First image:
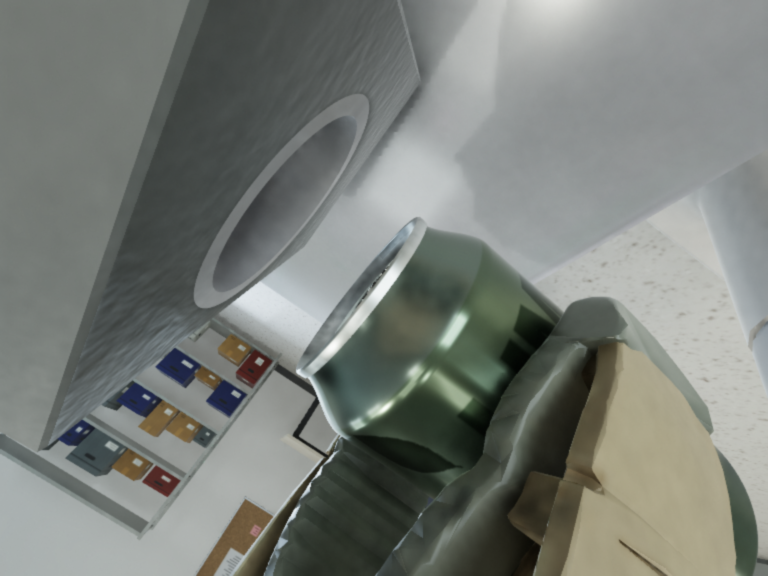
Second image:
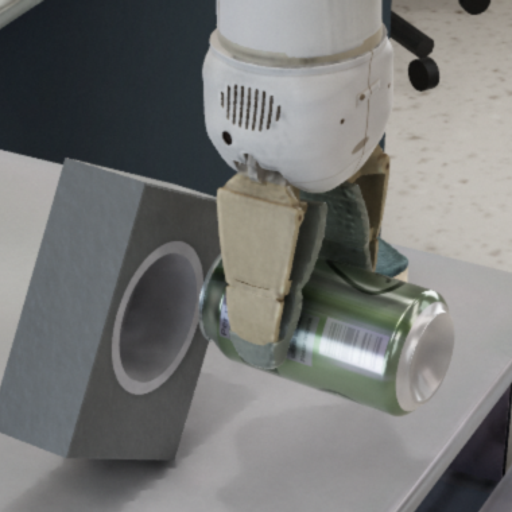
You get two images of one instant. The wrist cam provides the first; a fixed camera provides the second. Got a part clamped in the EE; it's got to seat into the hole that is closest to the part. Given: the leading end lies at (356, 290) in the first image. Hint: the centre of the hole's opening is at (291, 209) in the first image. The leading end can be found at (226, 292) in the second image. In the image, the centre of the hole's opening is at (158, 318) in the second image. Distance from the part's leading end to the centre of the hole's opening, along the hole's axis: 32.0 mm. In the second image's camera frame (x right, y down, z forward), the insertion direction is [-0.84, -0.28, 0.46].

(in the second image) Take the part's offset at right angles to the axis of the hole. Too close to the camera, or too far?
Too far.
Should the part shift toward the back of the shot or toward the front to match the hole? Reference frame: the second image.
Toward the front
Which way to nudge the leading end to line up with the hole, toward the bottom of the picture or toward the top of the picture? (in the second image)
Down
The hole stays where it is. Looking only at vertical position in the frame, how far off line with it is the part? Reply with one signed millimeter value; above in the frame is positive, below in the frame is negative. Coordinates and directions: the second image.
+23.8 mm
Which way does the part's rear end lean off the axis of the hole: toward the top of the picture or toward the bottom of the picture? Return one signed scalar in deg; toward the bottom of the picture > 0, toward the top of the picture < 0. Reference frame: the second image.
0
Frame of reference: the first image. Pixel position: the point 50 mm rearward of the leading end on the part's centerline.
(484, 391)
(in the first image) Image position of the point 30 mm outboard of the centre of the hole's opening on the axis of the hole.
(360, 265)
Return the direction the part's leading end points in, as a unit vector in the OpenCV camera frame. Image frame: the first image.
[-0.77, -0.62, -0.15]
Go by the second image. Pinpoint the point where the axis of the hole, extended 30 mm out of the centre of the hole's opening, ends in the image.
(206, 334)
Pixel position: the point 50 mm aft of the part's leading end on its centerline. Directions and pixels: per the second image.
(308, 319)
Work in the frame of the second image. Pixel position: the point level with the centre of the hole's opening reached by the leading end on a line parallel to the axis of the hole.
(175, 275)
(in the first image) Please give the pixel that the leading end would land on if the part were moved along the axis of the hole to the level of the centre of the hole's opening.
(260, 215)
